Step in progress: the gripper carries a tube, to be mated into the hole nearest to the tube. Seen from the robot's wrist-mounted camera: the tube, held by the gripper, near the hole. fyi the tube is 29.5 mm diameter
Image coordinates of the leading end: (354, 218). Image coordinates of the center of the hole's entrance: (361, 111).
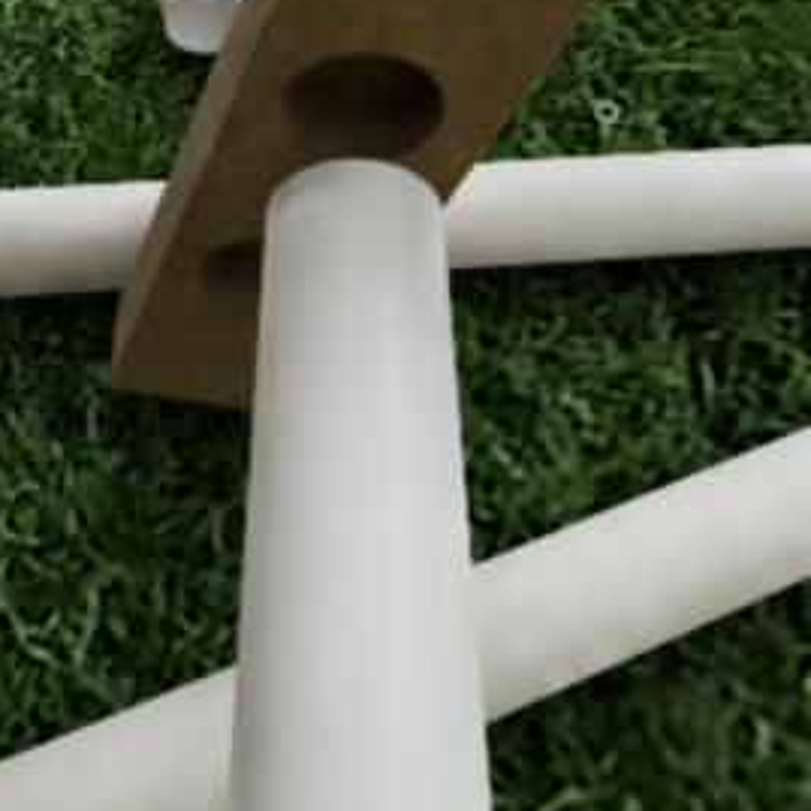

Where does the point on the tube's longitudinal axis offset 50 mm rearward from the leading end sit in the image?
(356, 496)
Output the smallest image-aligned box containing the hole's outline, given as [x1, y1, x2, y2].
[278, 53, 445, 163]
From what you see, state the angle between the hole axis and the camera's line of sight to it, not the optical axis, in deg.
48.7 deg
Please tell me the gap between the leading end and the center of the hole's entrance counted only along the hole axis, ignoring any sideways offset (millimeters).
23.8 mm
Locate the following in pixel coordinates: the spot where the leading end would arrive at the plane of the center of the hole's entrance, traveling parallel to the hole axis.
(351, 112)
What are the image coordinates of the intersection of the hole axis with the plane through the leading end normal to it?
(365, 217)
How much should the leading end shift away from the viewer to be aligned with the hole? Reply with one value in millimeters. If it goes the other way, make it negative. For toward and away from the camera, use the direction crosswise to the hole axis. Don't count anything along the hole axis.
-0.1
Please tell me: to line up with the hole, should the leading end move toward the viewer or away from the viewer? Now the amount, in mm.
Toward, 0.1 mm
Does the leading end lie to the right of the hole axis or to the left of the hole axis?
Left
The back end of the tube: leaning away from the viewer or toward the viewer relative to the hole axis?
Toward
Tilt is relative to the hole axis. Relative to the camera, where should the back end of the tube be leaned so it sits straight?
Away from the camera
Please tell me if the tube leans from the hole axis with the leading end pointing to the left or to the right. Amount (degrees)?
Right, 1.1 deg
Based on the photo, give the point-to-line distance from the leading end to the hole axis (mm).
1.9 mm
